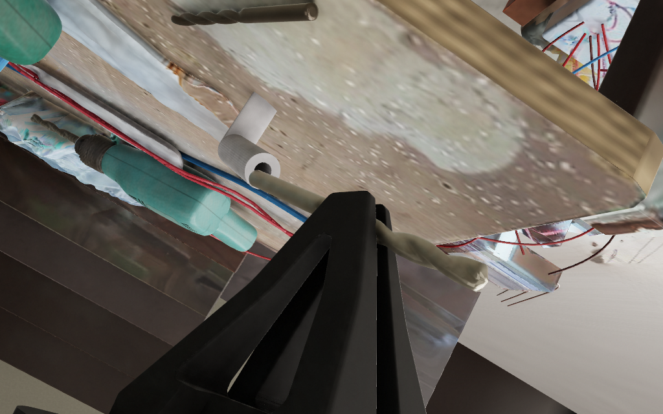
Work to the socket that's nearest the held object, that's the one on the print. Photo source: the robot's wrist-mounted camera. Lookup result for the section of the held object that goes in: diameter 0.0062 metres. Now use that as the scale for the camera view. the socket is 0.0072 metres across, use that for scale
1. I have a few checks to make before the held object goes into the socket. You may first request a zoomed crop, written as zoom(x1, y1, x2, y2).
zoom(200, 80, 330, 210)
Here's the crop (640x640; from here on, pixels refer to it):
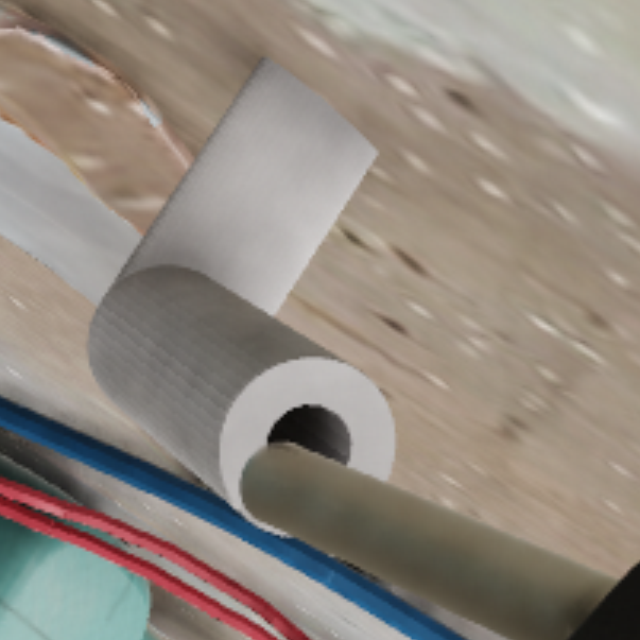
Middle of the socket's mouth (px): (308, 448)
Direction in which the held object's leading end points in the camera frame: [-0.59, -0.26, 0.77]
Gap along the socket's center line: 19.2 mm
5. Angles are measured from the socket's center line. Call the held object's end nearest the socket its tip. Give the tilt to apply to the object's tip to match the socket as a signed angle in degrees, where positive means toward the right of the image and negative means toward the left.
+11°
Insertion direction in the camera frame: [-0.43, -0.29, 0.86]
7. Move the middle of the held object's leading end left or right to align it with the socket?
Right
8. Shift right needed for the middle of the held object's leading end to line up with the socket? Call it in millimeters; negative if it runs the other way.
8.5
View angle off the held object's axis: 31 degrees
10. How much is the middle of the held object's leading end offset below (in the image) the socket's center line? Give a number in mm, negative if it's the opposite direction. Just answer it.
-2.9
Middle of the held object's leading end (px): (277, 482)
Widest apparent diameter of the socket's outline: 90 px
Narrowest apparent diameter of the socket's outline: 83 px
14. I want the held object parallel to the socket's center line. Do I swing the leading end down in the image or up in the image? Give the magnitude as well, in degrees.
0 degrees
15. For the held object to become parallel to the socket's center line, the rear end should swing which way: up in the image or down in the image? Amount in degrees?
0 degrees
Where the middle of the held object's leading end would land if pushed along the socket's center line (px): (203, 424)
